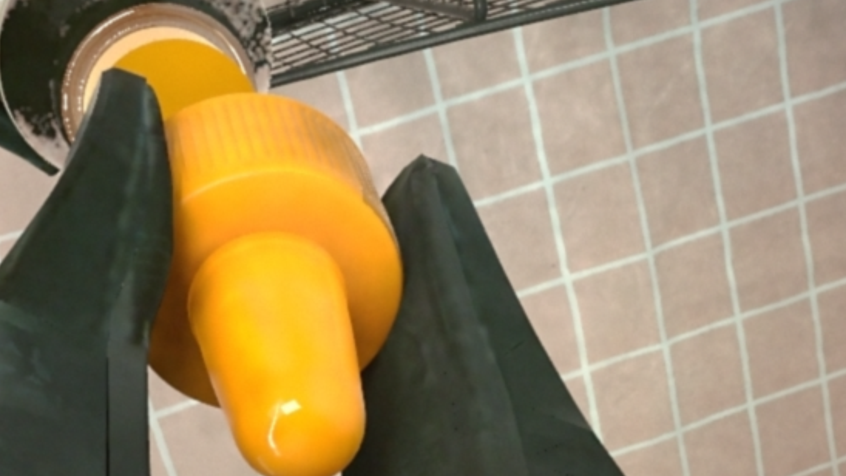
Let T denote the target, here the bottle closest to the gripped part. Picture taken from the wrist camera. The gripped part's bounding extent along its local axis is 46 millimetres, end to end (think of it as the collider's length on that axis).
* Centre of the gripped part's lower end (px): (244, 216)
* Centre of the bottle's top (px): (175, 126)
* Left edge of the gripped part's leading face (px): (110, 219)
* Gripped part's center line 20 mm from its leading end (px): (265, 300)
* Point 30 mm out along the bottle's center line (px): (203, 173)
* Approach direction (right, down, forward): [-0.18, -0.26, 0.95]
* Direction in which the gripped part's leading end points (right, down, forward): [-0.12, -0.44, 0.89]
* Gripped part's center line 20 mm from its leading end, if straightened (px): (277, 267)
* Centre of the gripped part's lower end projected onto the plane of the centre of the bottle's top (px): (205, 155)
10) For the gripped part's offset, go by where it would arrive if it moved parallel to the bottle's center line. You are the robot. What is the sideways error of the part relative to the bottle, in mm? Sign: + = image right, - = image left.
+4.3 mm
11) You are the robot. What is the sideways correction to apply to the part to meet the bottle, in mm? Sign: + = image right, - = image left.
-4.3 mm
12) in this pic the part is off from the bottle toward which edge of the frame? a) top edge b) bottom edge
b
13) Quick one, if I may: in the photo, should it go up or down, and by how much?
Up, 4.5 mm
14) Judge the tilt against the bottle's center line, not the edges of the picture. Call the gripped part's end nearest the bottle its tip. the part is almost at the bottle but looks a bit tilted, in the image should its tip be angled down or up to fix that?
its tip should be angled down.
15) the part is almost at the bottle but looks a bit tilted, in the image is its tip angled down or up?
its tip is angled up.
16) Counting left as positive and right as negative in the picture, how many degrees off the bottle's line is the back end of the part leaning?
3°
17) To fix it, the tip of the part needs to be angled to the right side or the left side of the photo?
It needs to be angled to the left side.
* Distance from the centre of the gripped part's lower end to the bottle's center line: 6.2 mm
